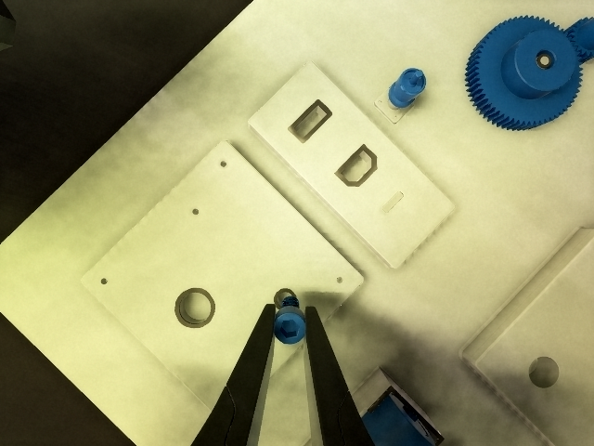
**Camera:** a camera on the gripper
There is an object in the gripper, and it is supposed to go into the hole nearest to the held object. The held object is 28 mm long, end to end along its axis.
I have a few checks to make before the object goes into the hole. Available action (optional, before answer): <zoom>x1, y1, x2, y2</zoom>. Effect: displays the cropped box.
<zoom>240, 230, 340, 330</zoom>
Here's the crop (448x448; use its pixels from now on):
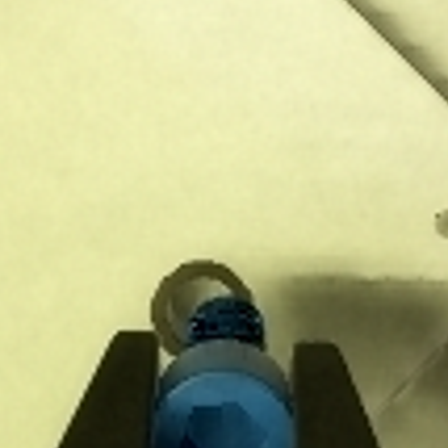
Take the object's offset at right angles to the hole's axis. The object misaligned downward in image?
No
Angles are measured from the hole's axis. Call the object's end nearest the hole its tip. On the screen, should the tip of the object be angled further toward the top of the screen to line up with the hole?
No
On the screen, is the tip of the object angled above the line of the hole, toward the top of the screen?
Yes
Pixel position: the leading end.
(226, 330)
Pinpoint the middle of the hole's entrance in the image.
(202, 314)
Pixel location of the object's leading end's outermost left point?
(188, 330)
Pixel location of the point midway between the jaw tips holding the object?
(208, 359)
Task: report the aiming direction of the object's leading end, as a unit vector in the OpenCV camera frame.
[-0.01, -0.07, 1.00]
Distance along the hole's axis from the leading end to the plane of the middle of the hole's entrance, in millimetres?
Unclear from nearly end-on: roughly 12 to 29 mm. A look from the side would help.
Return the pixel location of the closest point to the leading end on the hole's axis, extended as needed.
(200, 355)
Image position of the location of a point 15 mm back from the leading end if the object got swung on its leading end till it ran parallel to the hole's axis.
(228, 371)
